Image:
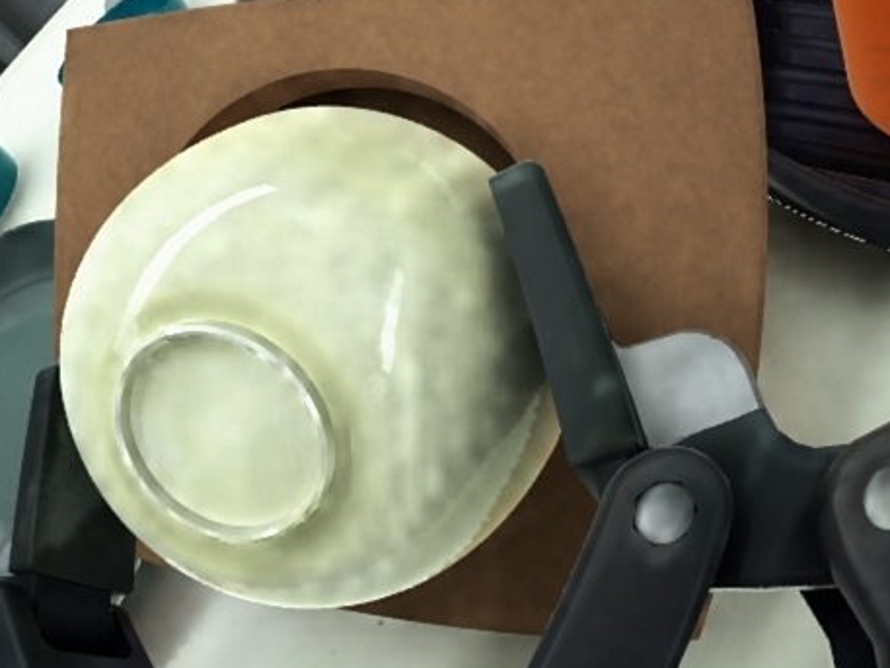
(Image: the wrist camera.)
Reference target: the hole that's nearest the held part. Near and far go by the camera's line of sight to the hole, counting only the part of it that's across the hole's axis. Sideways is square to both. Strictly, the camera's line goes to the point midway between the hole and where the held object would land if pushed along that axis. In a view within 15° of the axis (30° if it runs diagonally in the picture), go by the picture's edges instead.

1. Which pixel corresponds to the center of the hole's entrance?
[330, 284]

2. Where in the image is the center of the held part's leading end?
[321, 352]

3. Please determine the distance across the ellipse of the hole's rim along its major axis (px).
427 px

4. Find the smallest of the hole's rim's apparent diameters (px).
415 px

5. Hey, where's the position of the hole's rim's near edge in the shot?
[540, 192]

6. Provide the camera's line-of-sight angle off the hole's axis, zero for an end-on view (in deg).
18°

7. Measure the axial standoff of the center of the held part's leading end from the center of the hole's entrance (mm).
15.1 mm

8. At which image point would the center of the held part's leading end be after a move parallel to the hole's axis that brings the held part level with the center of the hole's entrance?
[346, 338]

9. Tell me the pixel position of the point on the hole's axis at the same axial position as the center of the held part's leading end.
[302, 291]

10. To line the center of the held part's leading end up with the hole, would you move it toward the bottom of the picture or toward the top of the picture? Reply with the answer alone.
Up

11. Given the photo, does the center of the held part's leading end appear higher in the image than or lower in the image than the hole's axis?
Lower

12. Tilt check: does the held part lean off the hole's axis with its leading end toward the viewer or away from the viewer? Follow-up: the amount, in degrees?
Toward, 4°

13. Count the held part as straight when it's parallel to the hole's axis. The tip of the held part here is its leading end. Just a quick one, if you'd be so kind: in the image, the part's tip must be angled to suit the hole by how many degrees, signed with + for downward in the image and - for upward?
+5°

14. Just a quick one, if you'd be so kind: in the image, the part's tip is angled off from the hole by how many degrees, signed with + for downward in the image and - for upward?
-5°
